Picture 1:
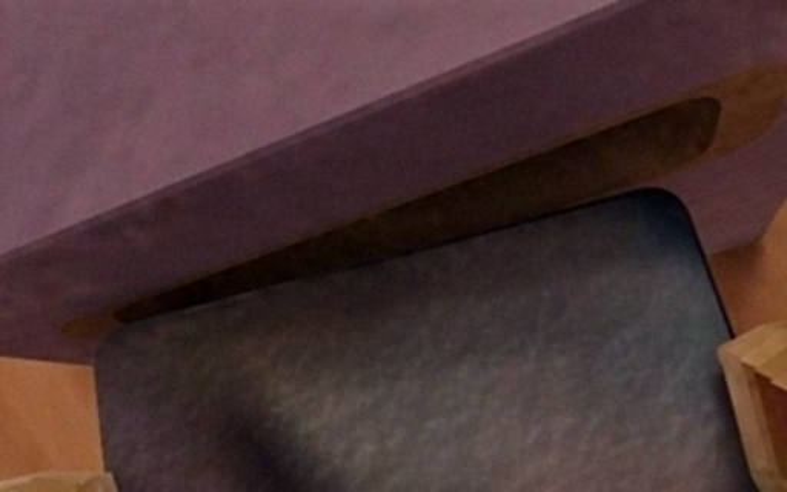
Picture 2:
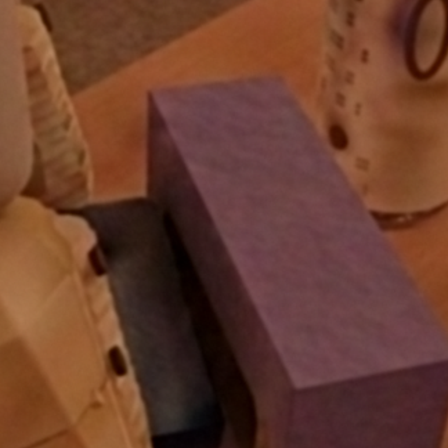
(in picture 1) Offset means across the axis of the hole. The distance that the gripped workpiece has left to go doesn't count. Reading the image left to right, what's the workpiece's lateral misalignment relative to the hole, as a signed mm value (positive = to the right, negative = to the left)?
-4 mm
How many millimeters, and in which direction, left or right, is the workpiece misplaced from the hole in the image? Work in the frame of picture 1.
4 mm, left
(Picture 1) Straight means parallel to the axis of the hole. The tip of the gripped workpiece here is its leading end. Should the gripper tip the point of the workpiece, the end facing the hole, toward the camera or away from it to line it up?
Away from it
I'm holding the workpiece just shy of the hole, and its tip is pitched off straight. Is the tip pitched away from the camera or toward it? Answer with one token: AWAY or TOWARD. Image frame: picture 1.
TOWARD
